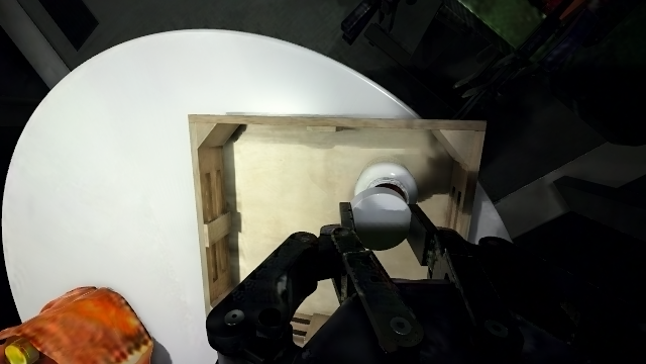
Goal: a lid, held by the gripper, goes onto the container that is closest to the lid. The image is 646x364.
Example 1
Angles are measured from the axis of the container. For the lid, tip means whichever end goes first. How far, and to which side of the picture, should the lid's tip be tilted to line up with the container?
10° to the right

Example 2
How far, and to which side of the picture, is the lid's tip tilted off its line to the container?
10° to the left

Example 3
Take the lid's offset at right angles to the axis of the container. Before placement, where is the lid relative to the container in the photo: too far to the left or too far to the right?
It's too far to the left.

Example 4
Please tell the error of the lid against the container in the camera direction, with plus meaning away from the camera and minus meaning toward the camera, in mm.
-4 mm

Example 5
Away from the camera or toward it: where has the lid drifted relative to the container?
Toward it

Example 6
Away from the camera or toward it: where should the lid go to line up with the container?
Away from it

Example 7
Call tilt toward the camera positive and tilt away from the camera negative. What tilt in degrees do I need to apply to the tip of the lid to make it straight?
-7°

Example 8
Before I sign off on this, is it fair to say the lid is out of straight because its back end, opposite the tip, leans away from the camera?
Yes
